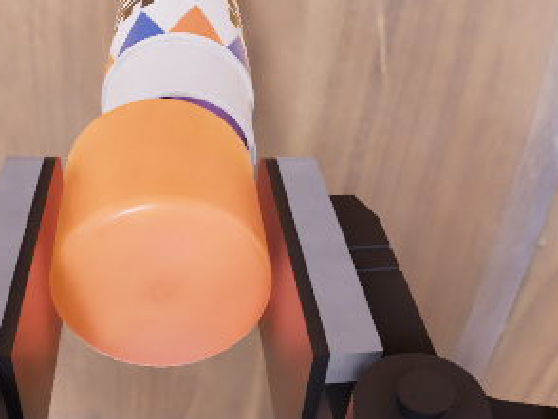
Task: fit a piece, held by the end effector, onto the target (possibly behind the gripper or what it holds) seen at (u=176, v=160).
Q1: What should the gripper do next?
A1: Swing the piece's tail end 4 deg away from the camera, pivoting on its leading end. Shift the piece 3 mm right and 2 mm away from the camera. Then push it straight on.
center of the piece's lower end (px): (158, 182)
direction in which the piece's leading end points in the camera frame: [-0.05, -0.40, 0.91]
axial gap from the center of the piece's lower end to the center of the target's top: 9 mm
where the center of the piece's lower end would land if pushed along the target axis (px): (160, 148)
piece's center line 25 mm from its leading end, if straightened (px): (153, 306)
